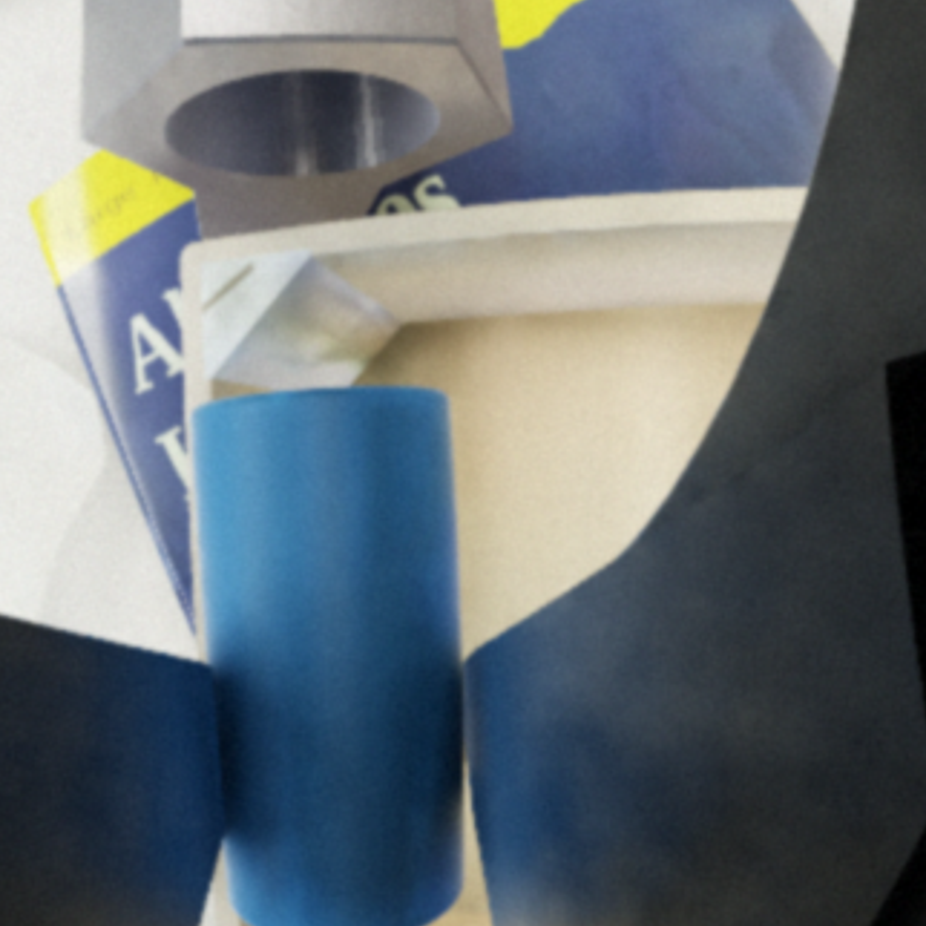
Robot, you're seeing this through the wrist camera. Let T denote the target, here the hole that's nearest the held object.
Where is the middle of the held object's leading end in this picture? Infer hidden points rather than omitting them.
(319, 399)
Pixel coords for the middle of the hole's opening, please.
(302, 130)
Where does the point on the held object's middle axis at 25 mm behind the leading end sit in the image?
(333, 618)
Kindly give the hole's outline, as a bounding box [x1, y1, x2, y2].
[164, 69, 439, 176]
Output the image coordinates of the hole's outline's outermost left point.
(164, 141)
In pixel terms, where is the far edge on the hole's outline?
(305, 175)
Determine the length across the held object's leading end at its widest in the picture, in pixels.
260
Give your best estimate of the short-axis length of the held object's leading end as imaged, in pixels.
22
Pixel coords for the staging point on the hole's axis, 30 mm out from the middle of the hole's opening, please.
(316, 372)
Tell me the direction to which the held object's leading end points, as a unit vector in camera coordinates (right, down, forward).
[-0.06, -1.00, -0.02]
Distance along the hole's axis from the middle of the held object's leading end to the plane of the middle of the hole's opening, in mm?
33 mm
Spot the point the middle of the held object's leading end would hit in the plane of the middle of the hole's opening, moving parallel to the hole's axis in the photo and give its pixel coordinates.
(303, 124)
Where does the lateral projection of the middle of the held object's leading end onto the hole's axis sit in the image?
(318, 400)
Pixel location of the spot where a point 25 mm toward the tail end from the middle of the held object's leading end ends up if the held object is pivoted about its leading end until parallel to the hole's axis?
(330, 618)
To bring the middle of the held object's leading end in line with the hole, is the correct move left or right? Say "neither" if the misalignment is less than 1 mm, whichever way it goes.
neither
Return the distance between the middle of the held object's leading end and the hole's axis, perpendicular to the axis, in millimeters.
2
